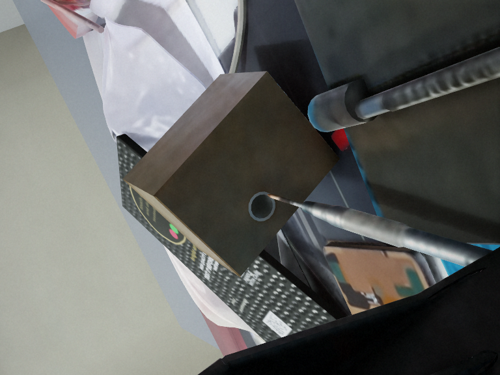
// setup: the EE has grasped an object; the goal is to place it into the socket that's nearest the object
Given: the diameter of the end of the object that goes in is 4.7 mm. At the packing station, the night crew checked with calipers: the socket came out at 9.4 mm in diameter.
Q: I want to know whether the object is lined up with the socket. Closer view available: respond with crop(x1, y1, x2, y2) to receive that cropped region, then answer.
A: crop(220, 130, 320, 230)
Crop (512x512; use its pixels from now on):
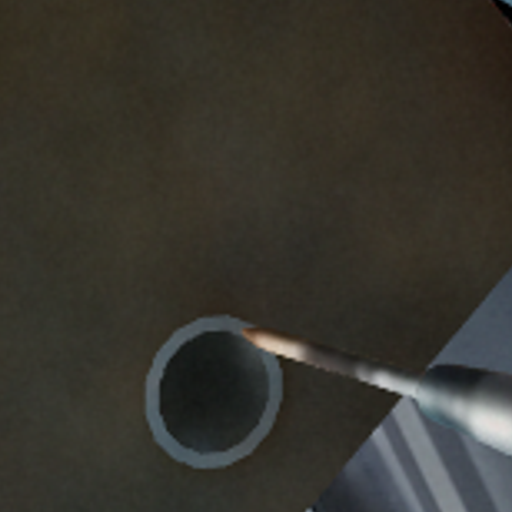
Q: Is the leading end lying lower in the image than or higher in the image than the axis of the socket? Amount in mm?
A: Higher, 5 mm
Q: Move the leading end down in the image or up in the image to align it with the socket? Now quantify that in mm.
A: Down, 5 mm
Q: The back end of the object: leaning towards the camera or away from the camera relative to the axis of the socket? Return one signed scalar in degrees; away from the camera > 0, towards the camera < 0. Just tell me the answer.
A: 5
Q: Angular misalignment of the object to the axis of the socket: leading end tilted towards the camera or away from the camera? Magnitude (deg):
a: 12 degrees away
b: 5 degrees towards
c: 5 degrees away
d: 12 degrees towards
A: b
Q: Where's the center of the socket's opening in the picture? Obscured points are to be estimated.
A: (214, 392)
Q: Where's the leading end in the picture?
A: (244, 331)
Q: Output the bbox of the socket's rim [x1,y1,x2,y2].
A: [158, 330, 268, 454]
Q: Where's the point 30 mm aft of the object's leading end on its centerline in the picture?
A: (485, 405)
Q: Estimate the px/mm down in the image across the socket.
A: 13.2
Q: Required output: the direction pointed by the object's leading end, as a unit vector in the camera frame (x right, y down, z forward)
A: [-0.52, -0.15, 0.84]
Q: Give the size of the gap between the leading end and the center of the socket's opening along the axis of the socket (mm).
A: 2 mm
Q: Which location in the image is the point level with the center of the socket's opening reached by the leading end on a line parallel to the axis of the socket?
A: (231, 327)
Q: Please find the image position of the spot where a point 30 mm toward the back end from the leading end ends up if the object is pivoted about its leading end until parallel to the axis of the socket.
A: (451, 403)
